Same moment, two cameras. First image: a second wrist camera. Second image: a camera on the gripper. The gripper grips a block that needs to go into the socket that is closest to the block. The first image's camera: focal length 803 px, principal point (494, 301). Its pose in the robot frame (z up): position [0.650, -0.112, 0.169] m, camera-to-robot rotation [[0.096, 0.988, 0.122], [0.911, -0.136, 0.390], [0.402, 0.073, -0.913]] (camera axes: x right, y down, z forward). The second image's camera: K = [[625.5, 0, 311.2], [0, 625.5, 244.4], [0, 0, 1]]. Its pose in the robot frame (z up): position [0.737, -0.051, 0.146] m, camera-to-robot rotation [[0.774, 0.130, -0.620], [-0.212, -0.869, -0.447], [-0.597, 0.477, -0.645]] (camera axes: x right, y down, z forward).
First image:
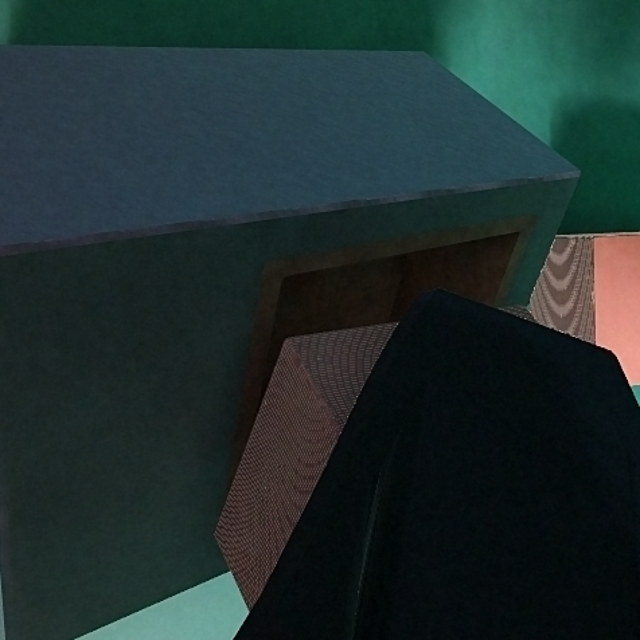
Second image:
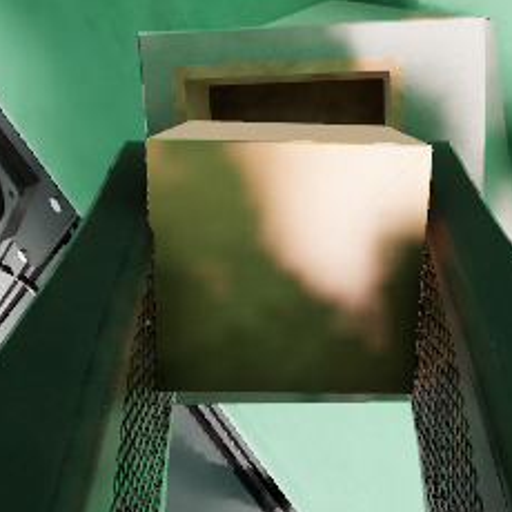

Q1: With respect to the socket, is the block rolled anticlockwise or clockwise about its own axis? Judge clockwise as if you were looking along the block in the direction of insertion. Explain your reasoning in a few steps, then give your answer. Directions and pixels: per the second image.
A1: Across its leading end, its midline runs from (189, 216) to (384, 220)
Matched to the socket, that would run from (189, 223) to (384, 214)
So it's rolled about 4° clockwise
Answer: clockwise
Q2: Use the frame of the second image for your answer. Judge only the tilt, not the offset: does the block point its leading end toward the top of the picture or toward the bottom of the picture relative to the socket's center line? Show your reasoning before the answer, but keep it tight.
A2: Leading end at (287, 218)
20 mm back along its center line: (287, 252)
If it were straight, that would be at (272, 242)
The difference has a component of 9.9 px toward the bottom of the picture
At about 7.76 px/mm, that's 9.9 / 7.76 = 1.3 mm
Its back end leans asin(1.3 / 20) = 4° that way, so its leading end points toward the top of the picture
Answer: up
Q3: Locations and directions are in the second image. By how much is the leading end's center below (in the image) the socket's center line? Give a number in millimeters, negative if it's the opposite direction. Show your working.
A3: Leading end at (287, 218), socket at (290, 174)
Gap along the axis ≈ 6.9 mm
Pushed straight in, it lands at (291, 212)
Its miss has a component of 37.6 px toward the bottom of the picture
Scale that way ≈ 5.95 px/mm
Offset = 37.6 / 5.95 = 6.3 mm
Answer: +6.3
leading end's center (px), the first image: (370, 416)
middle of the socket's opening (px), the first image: (382, 363)
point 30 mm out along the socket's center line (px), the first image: (545, 552)
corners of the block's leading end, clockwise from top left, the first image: (283, 336), (524, 302), (427, 468), (211, 533)
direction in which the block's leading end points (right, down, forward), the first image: [-0.54, -0.68, 0.50]
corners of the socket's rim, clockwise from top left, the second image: (184, 79), (390, 69), (393, 266), (199, 271)
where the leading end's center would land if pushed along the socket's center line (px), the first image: (338, 376)
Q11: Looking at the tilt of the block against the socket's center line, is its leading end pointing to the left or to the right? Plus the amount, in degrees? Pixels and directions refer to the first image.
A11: right, 6 deg
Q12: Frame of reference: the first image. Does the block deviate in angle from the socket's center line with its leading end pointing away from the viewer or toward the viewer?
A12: toward
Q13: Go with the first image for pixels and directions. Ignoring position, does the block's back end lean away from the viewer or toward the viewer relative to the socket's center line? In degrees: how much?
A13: away, 2 deg
